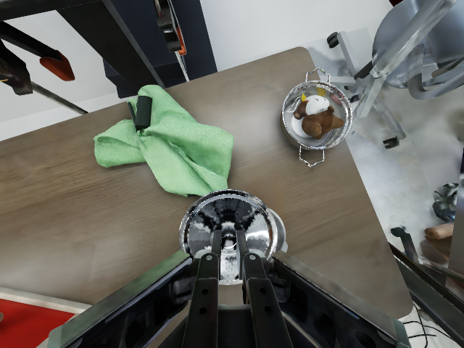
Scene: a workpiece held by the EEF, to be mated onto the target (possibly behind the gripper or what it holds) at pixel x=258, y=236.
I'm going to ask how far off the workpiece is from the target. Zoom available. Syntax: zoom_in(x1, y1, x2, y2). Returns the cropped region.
zoom_in(100, 118, 330, 348)
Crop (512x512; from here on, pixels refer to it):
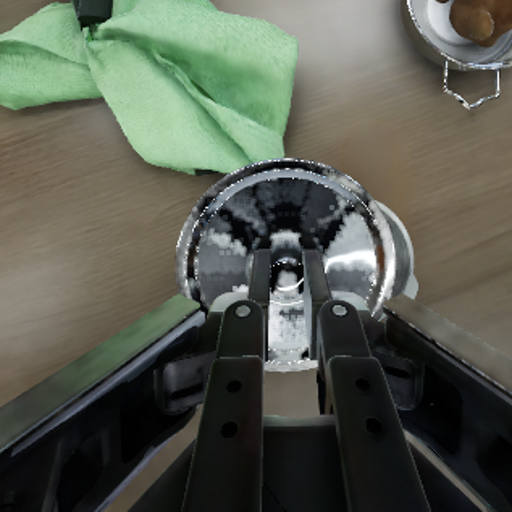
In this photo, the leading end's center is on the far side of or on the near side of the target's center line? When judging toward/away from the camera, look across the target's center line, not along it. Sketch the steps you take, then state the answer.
Leading end at (286, 265), target at (354, 263)
Gap along the axis ≈ 19.4 mm
Pushed straight on, it lands at (286, 252)
Its miss has a component of 33.4 px to the near side
Scale that way ≈ 2.02 px/mm
Offset = 33.4 / 2.02 = 16.5 mm
Answer: Near side
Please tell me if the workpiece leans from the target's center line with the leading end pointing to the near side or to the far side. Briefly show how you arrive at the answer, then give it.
If it were straight, the workpiece would be seen about 18° from end-on
It's seen about 27° from end-on
Its rear end leans 27 - 18 = 9° to the far side, so its leading end points to the near side
Answer: Near side
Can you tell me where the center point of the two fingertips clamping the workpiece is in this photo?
(286, 269)
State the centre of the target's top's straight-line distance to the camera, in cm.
18.9 cm
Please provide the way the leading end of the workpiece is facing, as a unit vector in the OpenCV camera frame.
[-0.04, -0.08, 1.00]
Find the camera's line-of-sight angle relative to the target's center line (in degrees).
21°
